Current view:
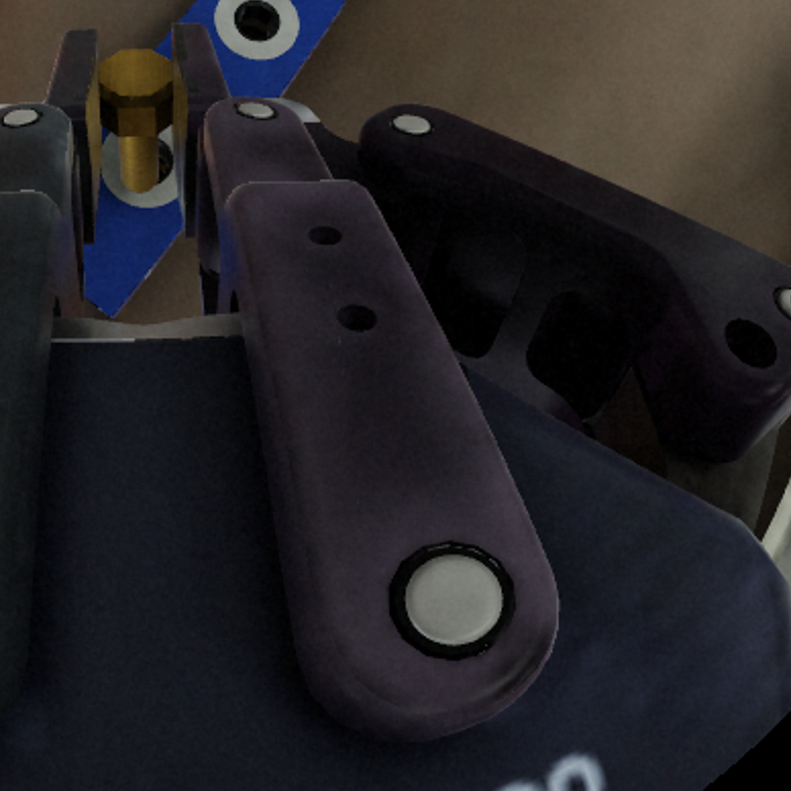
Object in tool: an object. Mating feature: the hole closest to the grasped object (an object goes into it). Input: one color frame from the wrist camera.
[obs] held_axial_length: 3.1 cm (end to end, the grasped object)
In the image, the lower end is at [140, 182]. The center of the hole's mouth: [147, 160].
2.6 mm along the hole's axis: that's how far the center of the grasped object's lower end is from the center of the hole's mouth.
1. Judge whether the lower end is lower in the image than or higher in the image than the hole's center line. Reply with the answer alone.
lower
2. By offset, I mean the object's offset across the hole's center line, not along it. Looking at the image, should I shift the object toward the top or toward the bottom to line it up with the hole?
Shift it toward the top of the image.
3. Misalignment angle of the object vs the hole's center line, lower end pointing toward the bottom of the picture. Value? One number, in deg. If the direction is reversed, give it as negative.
28
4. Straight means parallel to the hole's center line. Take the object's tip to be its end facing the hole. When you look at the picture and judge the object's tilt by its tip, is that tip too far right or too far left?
The tip is too far right.
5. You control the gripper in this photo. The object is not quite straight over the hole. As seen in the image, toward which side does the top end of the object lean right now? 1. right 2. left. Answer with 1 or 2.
2
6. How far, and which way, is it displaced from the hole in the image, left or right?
1.5 mm left
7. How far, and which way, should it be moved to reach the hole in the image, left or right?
1.5 mm right
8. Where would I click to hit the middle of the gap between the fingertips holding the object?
[135, 75]
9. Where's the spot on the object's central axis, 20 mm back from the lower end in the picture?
[137, 114]
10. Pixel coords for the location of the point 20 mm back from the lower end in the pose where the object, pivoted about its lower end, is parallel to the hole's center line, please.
[140, 159]
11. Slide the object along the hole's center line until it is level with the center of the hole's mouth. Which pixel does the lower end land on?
[140, 185]
